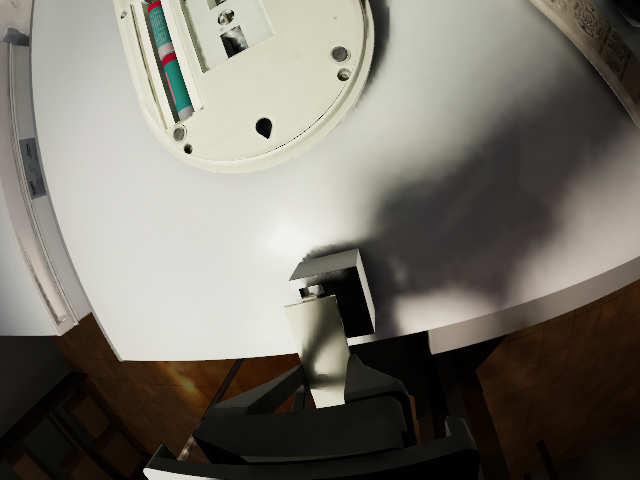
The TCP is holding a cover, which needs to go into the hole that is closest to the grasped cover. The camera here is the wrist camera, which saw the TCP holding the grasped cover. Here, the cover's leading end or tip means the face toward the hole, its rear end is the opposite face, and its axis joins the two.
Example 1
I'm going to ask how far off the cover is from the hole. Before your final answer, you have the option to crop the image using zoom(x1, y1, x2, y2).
zoom(280, 240, 380, 340)
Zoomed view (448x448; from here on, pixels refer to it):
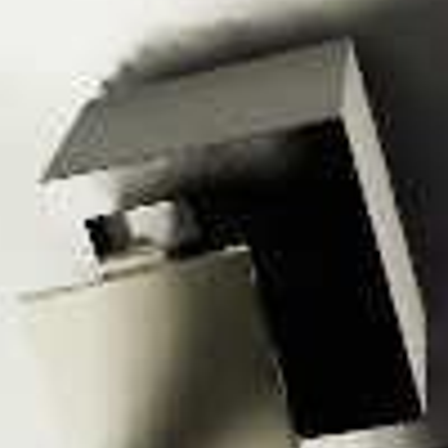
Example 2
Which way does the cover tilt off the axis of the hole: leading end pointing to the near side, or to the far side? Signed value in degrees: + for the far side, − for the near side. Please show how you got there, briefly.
If it were straight, the cover would be seen about 31° from end-on
It's seen about 18° from end-on
Its rear end leans 31 - 18 = 13° to the near side, so its leading end points to the far side
Answer: 13
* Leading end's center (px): (144, 257)
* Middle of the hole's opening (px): (144, 240)
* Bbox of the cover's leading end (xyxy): [106, 236, 183, 277]
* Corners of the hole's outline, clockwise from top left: (82, 219), (185, 197), (207, 262), (105, 281)
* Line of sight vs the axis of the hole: 30 degrees
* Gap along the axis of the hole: 7.4 mm
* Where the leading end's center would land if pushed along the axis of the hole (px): (154, 230)
